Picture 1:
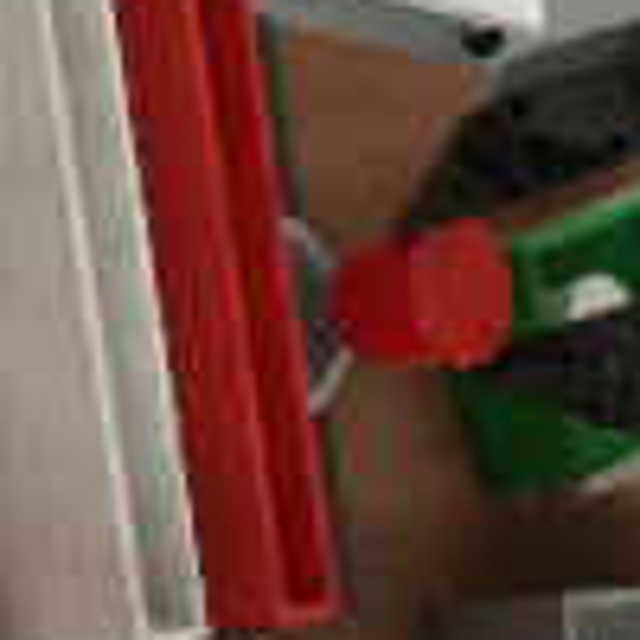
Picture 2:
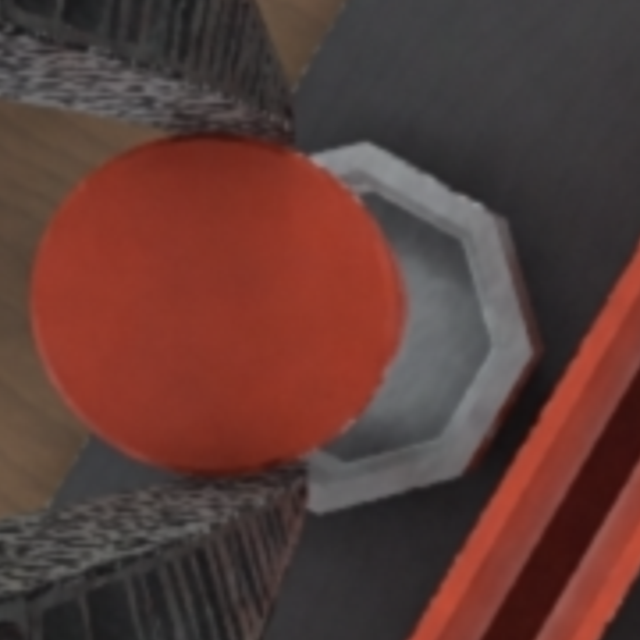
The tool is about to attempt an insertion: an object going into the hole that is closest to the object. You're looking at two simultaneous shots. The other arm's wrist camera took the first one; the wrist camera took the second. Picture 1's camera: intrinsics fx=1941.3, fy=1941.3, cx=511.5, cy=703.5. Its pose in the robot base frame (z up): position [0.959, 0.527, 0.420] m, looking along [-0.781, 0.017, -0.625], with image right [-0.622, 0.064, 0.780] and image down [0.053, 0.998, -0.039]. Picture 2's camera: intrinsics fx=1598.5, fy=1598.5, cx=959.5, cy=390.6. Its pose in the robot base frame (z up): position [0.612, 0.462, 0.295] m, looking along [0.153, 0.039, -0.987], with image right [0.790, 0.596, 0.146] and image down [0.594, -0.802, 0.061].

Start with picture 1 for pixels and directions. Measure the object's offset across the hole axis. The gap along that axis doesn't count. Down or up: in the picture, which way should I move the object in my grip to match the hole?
up
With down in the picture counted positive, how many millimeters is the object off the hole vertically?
3 mm
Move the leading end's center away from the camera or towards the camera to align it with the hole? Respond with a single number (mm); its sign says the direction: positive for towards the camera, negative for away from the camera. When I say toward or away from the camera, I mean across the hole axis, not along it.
2
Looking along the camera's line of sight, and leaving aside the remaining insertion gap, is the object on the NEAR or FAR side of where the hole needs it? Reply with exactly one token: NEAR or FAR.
FAR
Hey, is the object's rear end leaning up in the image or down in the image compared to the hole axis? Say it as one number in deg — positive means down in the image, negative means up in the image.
1
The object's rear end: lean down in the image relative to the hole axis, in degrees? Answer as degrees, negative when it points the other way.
1
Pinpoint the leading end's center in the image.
(371, 307)
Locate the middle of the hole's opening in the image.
(283, 314)
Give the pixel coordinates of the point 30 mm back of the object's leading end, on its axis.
(453, 289)
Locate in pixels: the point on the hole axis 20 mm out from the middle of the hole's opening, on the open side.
(335, 302)
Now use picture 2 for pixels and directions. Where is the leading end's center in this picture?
(285, 304)
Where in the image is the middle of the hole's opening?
(342, 327)
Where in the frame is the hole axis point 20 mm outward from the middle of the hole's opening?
(309, 330)
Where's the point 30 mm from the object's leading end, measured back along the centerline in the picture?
(224, 305)
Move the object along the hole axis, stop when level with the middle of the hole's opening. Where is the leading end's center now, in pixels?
(339, 302)
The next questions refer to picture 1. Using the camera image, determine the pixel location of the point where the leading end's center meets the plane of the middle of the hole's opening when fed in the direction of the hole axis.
(290, 325)
